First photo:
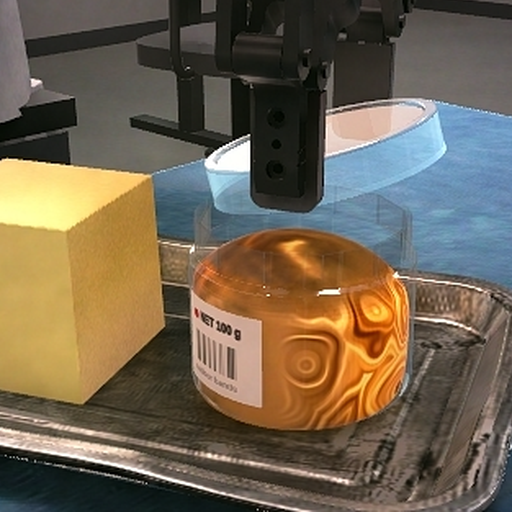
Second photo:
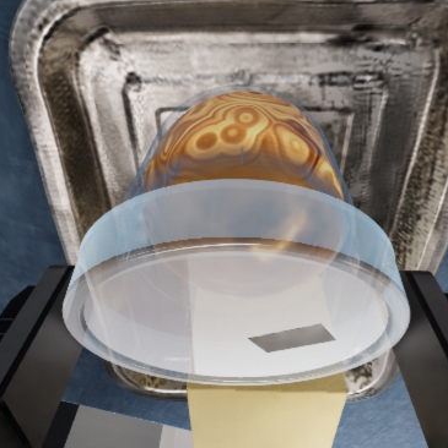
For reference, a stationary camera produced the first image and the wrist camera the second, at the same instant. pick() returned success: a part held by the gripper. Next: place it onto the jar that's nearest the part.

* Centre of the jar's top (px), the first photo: (303, 216)
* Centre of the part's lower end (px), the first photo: (328, 172)
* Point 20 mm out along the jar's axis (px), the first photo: (303, 162)
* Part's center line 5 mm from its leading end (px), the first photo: (325, 159)
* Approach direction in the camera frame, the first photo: [0.00, 0.93, 0.37]
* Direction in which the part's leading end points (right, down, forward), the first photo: [0.25, 0.93, 0.28]
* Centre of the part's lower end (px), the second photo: (235, 285)
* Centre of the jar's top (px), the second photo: (237, 266)
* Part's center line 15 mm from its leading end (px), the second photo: (235, 338)
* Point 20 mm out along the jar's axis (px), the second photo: (236, 315)
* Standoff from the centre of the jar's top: 17.2 mm
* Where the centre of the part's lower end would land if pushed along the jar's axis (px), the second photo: (237, 244)
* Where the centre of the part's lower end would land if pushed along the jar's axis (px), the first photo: (328, 218)
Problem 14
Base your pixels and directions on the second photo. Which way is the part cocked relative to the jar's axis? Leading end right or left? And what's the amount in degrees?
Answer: Left, 1°
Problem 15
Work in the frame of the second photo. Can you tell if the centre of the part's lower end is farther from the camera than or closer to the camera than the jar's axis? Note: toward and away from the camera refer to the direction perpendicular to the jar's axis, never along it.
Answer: Closer
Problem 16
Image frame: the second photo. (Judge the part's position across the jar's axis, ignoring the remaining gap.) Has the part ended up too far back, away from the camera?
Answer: No
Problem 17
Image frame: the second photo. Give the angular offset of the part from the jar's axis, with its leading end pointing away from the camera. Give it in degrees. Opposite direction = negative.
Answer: -15
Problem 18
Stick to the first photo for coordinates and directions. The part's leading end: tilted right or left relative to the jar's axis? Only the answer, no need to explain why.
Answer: Right
